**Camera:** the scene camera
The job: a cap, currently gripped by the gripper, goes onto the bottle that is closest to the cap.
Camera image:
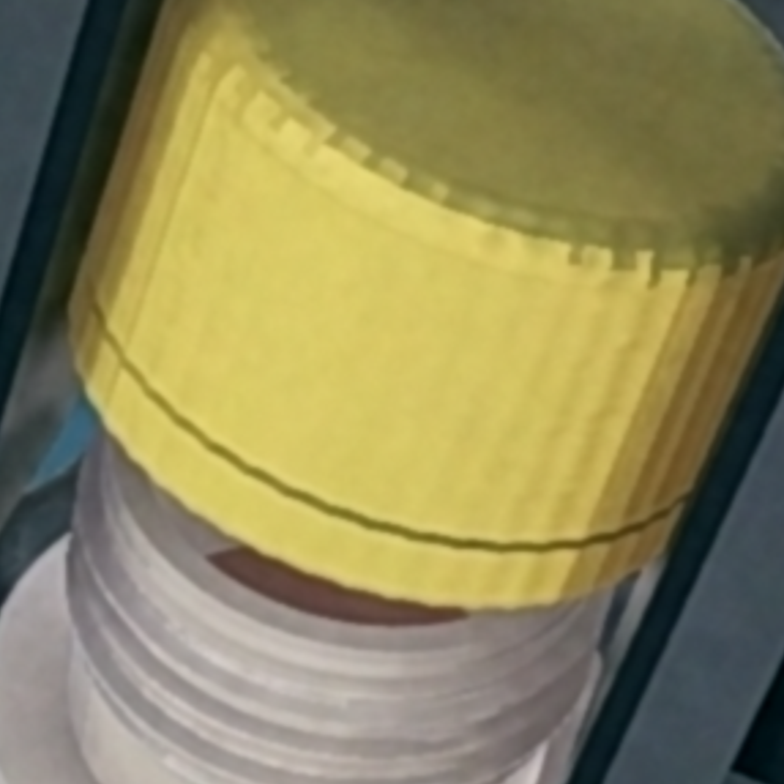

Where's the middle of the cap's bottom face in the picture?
x=385, y=398
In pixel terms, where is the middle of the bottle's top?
x=366, y=462
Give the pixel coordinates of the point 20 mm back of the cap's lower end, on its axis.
x=511, y=61
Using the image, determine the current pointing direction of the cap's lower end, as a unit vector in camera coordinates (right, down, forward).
[-0.38, 0.72, 0.58]
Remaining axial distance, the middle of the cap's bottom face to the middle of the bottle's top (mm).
6.4 mm
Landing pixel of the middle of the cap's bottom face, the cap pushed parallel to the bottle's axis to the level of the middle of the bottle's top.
x=365, y=489
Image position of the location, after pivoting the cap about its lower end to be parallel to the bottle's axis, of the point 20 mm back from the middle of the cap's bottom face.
x=456, y=83
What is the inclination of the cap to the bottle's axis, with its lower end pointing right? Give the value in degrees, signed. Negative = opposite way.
-6
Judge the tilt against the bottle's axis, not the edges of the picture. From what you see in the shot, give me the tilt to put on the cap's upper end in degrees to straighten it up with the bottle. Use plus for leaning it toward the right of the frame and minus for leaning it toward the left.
-6°
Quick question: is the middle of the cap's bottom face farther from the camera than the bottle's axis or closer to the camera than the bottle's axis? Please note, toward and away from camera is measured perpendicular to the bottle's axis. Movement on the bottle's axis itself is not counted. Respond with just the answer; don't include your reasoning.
Closer
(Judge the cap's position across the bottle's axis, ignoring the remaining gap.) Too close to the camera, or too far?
Too close.
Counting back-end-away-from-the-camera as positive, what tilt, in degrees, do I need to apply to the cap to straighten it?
-8 degrees
